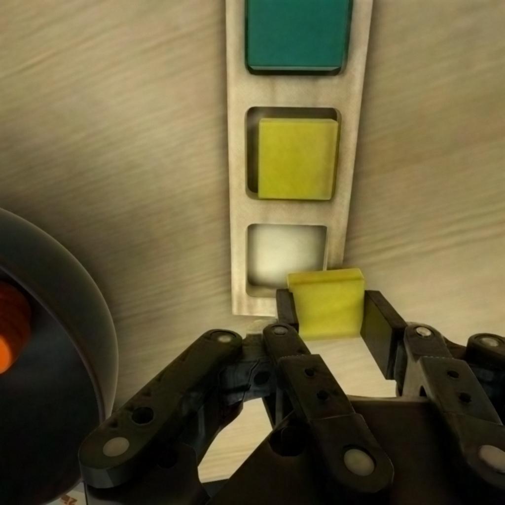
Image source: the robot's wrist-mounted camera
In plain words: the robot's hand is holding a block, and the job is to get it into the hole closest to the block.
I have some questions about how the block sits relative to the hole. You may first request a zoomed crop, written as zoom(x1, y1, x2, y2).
zoom(190, 150, 440, 400)
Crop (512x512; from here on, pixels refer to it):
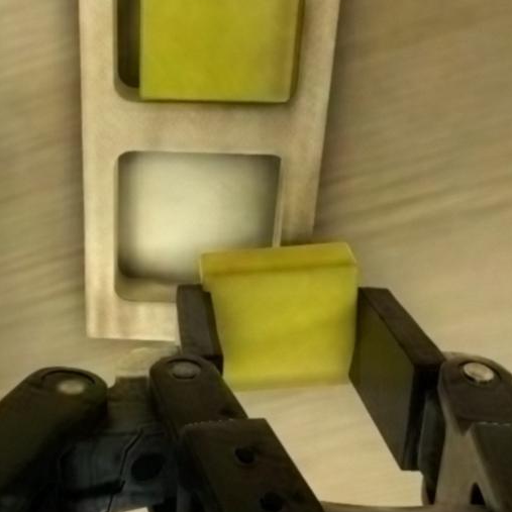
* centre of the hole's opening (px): (197, 231)
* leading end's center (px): (273, 305)
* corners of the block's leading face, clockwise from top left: (198, 251), (347, 239), (343, 355), (206, 365)
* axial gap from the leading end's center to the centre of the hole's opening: 10 mm
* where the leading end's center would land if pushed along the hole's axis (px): (269, 284)
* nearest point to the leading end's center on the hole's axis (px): (198, 250)
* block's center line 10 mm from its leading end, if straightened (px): (278, 329)
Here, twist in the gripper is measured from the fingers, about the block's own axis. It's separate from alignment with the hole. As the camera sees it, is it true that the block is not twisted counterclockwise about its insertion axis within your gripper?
No
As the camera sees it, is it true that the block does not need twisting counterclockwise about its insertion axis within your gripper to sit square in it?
Yes
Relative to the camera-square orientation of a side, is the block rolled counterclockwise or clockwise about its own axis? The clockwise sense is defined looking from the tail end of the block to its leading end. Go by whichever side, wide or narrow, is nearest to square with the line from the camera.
clockwise
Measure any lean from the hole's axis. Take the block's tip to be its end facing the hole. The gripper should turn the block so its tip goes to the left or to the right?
So the tip goes to the right.
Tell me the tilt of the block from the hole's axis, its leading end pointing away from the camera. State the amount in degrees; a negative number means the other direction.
-4
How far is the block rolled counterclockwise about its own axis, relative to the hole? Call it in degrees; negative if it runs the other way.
+6
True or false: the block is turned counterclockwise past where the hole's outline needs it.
True
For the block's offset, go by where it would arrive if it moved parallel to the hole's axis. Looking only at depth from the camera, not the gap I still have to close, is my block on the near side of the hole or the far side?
It's on the far side.
